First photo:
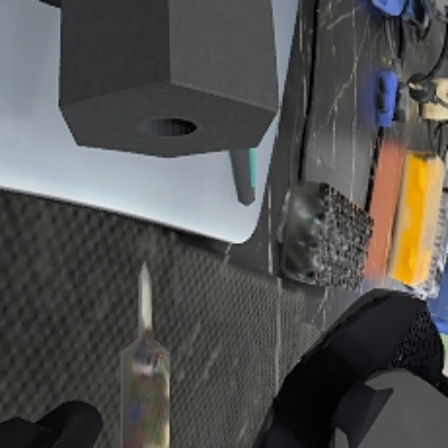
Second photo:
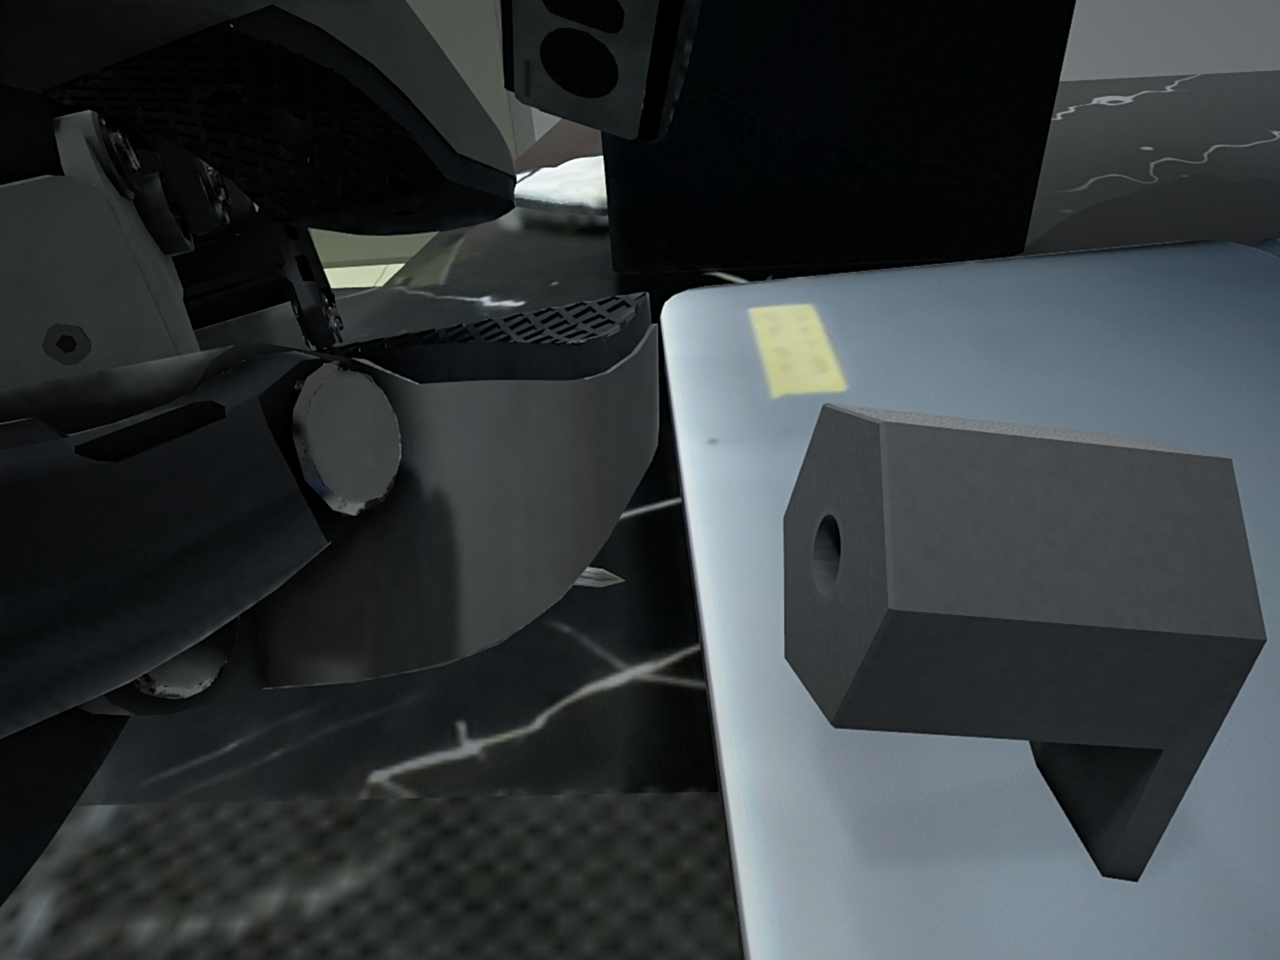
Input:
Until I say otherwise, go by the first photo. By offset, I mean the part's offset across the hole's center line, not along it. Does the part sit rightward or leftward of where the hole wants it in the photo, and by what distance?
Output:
Leftward, 4.9 mm
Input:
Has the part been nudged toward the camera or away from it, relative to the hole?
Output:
Away from it
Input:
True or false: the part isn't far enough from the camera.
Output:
False
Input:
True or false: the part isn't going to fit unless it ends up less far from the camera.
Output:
True
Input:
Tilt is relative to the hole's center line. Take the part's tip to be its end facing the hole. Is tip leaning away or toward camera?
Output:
away
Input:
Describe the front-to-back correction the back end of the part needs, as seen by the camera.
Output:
Leaning away from the camera
